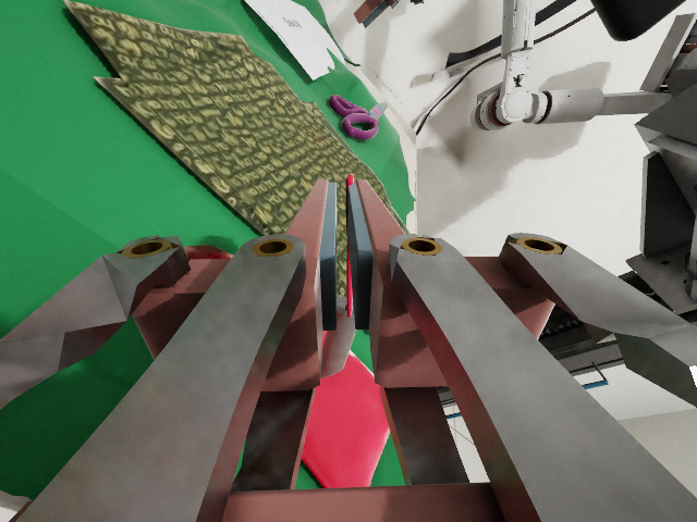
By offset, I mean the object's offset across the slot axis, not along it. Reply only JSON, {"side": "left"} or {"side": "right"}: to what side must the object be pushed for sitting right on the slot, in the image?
{"side": "left"}

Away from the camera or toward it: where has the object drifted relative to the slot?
Toward it

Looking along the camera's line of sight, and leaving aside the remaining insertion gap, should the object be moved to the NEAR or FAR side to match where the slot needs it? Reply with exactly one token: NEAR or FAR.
FAR

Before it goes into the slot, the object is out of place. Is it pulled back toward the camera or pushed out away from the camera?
Pulled back

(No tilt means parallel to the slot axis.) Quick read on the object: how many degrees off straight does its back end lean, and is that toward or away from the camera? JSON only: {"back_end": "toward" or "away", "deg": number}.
{"back_end": "away", "deg": 4}

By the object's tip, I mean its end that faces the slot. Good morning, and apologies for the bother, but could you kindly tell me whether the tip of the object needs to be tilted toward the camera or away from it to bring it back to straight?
Away

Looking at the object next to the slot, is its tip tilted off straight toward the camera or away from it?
Its tip is tilted off toward the camera.

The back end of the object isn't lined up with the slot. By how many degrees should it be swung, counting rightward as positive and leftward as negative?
+13°
